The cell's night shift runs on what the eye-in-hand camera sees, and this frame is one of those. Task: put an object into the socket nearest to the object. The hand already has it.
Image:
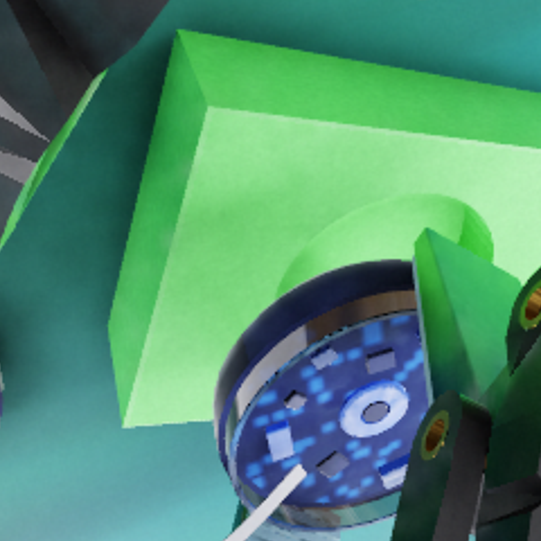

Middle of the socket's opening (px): (388, 289)
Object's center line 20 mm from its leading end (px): (382, 428)
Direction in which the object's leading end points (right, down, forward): [-0.35, -0.51, 0.79]
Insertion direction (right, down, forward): [-0.38, -0.57, 0.73]
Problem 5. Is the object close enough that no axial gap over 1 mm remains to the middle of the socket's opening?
No
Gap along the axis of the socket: 33.0 mm
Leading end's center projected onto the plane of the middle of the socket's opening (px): (310, 268)
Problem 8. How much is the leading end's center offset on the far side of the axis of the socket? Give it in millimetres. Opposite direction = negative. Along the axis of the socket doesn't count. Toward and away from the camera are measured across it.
-22.4
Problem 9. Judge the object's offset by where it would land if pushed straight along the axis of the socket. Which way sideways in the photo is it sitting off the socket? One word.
left
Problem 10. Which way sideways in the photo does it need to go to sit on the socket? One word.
right
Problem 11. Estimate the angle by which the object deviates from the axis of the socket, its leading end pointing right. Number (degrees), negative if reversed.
0
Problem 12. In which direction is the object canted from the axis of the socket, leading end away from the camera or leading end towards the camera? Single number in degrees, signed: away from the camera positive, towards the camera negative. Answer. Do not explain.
5
